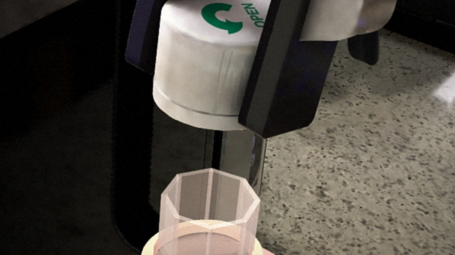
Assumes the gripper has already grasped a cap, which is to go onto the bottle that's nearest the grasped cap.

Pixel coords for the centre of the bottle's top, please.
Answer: [211, 197]
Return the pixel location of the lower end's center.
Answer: [219, 96]
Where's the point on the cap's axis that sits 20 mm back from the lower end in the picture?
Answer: [228, 23]
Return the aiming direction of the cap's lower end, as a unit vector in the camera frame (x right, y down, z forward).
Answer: [-0.11, 0.82, 0.56]
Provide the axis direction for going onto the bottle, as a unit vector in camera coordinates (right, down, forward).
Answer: [-0.10, 0.84, 0.54]
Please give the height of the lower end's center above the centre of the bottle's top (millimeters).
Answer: 31.8 mm
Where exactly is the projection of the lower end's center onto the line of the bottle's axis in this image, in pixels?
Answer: [222, 92]
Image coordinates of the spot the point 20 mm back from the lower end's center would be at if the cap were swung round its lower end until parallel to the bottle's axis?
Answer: [227, 22]
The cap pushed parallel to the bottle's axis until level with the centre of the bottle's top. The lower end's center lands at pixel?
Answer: [209, 202]
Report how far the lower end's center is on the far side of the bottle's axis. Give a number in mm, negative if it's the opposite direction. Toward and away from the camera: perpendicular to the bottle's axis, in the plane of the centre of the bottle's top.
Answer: -2.1
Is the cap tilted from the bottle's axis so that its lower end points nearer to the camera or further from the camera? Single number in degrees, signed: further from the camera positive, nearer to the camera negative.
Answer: 1
